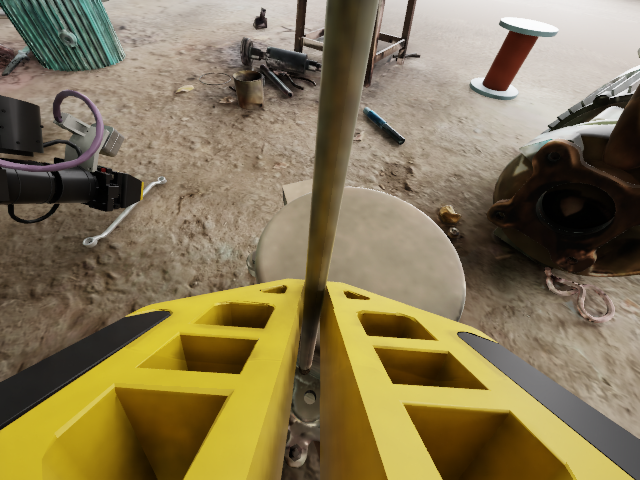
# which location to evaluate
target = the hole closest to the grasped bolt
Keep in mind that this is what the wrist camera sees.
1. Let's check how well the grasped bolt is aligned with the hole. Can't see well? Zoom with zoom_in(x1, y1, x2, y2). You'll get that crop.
zoom_in(260, 340, 360, 440)
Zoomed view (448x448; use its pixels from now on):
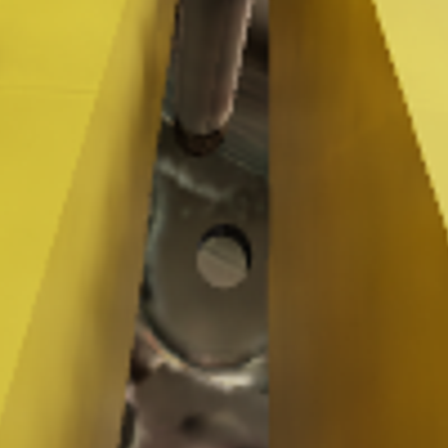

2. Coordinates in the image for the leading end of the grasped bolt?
[199, 129]

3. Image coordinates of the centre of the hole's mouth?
[224, 255]

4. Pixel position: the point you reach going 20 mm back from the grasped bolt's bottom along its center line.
[209, 52]

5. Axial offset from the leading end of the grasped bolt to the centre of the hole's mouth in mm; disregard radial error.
Unclear from nearly end-on: about 10 to 25 mm. A look from the side would settle it.

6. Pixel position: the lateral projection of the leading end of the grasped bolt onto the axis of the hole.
[233, 225]

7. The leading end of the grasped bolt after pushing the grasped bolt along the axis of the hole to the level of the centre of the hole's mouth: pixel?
[195, 171]

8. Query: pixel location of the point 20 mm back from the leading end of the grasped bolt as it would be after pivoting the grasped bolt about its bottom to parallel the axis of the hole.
[204, 78]

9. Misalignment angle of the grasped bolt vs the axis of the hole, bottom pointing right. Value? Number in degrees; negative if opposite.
-1

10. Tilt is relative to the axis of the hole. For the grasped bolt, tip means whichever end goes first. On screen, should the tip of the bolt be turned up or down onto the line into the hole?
up

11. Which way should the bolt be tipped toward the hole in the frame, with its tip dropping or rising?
rising

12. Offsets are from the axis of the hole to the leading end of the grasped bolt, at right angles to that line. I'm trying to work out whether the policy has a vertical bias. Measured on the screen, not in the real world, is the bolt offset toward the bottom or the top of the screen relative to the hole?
Top

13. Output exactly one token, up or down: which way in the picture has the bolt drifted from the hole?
up

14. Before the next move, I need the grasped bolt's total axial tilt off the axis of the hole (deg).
6
